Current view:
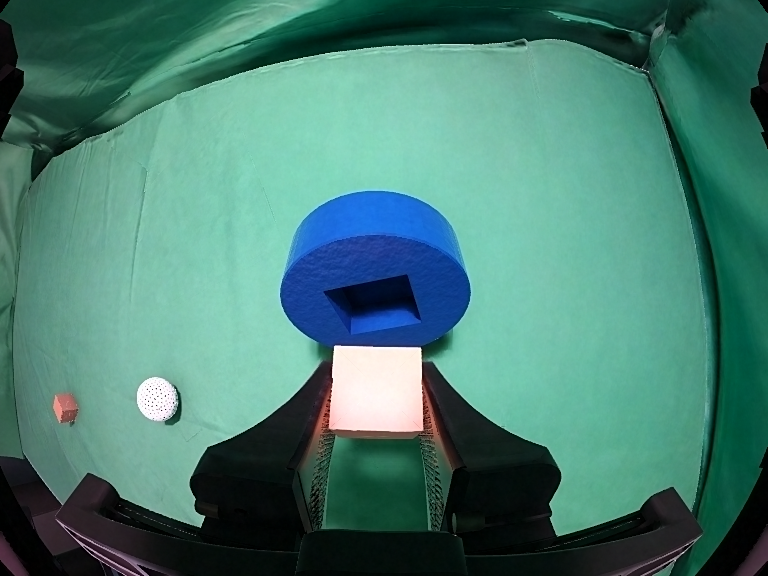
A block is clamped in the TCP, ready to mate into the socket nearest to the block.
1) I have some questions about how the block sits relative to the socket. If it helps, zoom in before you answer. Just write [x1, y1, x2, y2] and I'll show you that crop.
[270, 160, 560, 450]
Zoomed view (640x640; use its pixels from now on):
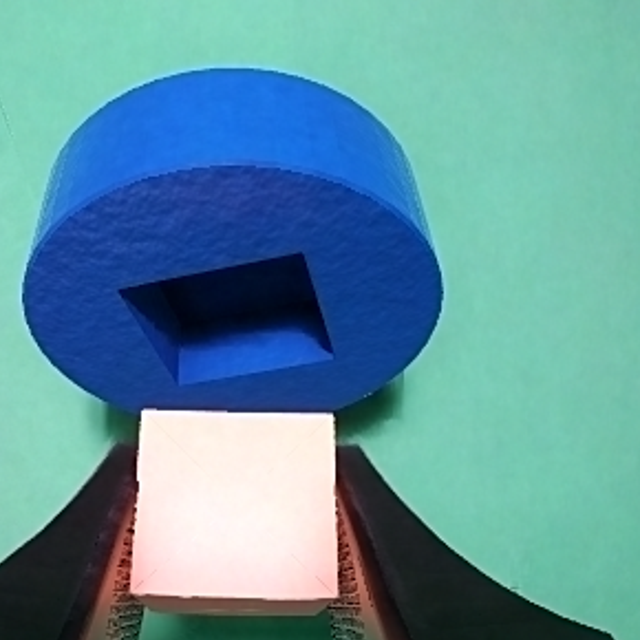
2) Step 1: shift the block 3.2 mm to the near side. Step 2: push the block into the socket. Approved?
Not yet. That move goes the wrong way. Tilt the block's rear end 2° right and 9° to the near side, pivoting on its leading end. Twist it 16° counterclockwise, as seen from its rear end. Move the block 3.2 mm to the far side. Then push it straight in.
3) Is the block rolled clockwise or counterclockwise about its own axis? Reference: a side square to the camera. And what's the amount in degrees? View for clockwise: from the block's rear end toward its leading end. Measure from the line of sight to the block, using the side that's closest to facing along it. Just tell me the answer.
0°
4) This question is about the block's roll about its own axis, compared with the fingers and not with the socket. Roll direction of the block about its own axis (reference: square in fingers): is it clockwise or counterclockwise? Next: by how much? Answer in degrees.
0°
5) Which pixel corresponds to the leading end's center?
(237, 441)
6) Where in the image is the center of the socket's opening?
(233, 326)
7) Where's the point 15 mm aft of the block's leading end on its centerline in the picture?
(235, 523)
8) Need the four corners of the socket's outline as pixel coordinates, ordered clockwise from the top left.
(116, 289), (302, 252), (335, 358), (177, 385)
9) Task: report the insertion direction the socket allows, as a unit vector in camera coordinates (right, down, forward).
[-0.03, -0.75, 0.66]
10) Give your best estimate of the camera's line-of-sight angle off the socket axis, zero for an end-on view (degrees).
53
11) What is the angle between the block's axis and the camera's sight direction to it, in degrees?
71
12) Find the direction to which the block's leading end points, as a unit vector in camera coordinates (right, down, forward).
[0.01, -0.85, 0.52]
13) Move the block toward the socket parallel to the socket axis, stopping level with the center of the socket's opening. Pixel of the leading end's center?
(234, 316)
